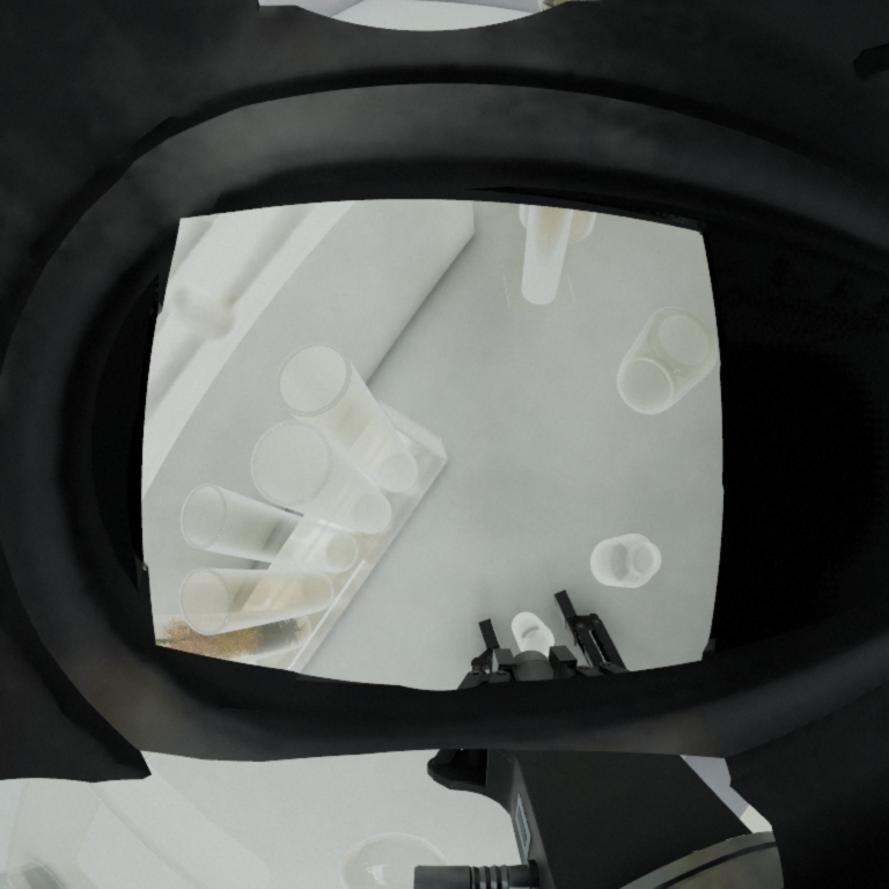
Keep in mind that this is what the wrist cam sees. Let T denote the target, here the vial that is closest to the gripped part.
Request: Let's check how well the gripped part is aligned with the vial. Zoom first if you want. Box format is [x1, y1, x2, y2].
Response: [470, 590, 590, 710]
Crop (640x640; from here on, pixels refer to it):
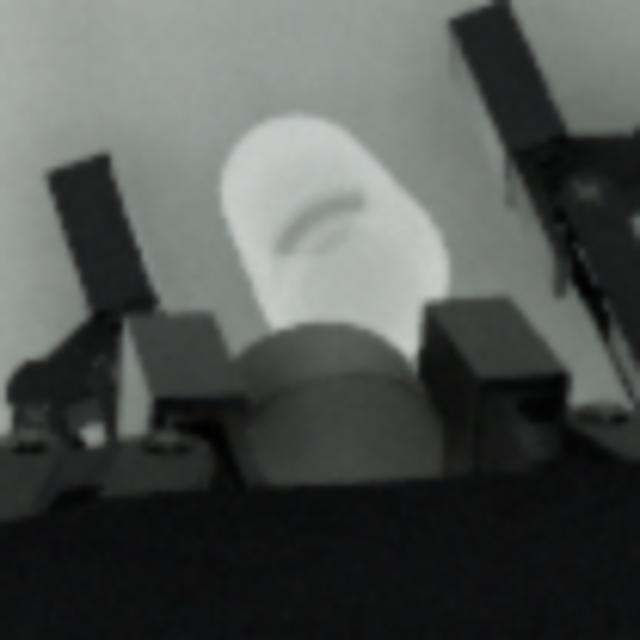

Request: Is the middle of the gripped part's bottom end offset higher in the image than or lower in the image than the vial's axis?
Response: Lower

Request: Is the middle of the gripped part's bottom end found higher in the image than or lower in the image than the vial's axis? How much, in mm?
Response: Lower, 5.6 mm

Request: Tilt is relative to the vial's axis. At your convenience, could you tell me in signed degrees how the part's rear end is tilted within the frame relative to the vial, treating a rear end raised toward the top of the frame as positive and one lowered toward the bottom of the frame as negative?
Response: -13°

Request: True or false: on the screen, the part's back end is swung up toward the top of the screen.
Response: False
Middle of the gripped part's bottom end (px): (309, 419)
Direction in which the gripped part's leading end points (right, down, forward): [-0.01, 0.05, 1.00]

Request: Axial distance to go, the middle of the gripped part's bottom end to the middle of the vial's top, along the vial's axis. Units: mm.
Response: Hard to tell from nearly end-on: probably 7 to 32 mm. A look from the side would settle it.
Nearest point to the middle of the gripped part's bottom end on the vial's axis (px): (403, 354)
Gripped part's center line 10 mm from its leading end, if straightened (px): (319, 445)
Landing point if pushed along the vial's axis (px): (283, 357)
